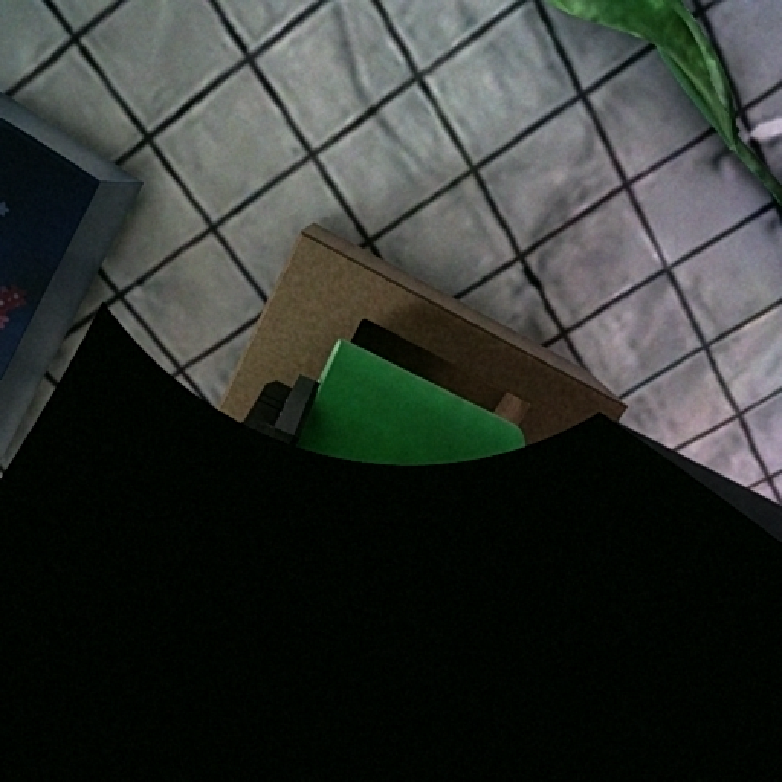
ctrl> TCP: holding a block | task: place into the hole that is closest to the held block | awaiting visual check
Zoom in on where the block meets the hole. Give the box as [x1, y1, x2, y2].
[210, 170, 670, 630]
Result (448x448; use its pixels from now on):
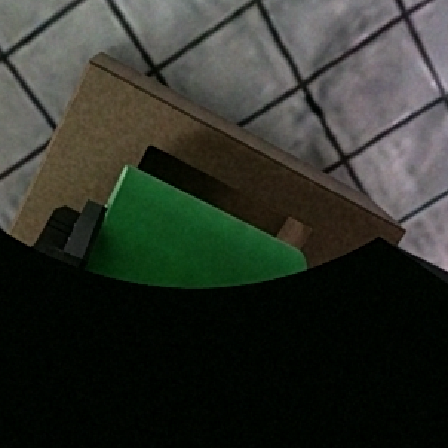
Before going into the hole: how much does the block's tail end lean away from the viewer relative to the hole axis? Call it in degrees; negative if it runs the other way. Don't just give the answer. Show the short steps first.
If it were straight, the block would be seen about 26° from end-on
It's seen about 15° from end-on
Its tail end leans 26 - 15 = 11° toward the viewer, so its leading end points away from the viewer
Answer: -11
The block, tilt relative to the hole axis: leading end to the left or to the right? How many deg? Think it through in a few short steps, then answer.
Leading end at x=167, y=284
10 mm back along its center line: x=170, y=291
If it were straight, that would be at x=167, y=297
The difference has a component of 3.1 px to the right
At about 3.01 px/mm, that's 3.1 / 3.01 = 1.0 mm
Its tail end leans asin(1.0 / 10) = 6° that way, so its leading end points to the left
Answer: 6° left
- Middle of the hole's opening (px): x=188, y=265
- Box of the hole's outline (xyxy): [67, 143, 313, 369]
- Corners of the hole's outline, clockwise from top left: x=149, y=143, x=313, y=229, x=222, y=369, x=67, y=299
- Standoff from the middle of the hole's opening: 12.8 mm
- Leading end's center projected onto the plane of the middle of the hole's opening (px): x=167, y=268
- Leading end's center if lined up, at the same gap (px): x=190, y=280
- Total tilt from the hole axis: 14°
